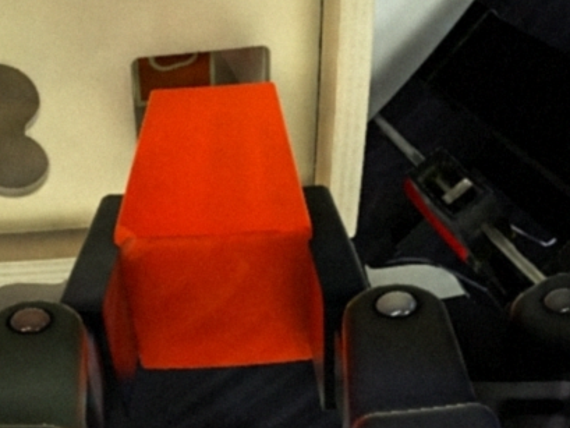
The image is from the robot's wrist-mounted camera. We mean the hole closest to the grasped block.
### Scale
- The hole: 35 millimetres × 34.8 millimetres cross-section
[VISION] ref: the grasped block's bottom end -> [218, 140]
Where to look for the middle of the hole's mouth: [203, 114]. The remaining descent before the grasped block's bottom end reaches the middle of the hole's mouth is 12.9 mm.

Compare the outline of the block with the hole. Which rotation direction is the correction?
Clockwise
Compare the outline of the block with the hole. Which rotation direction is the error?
Counterclockwise
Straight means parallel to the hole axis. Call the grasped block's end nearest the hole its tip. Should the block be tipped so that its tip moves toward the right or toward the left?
Its tip should move toward the left.
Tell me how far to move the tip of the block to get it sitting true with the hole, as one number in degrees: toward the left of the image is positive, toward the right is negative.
10.1°
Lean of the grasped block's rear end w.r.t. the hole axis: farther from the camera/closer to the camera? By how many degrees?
Closer, 8.6°
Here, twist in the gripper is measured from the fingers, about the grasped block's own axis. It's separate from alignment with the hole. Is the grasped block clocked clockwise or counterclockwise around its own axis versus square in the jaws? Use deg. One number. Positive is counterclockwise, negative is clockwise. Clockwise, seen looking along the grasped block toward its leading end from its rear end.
1.4
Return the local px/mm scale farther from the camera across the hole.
3.4
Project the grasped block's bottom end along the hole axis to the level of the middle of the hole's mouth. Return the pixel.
[206, 115]
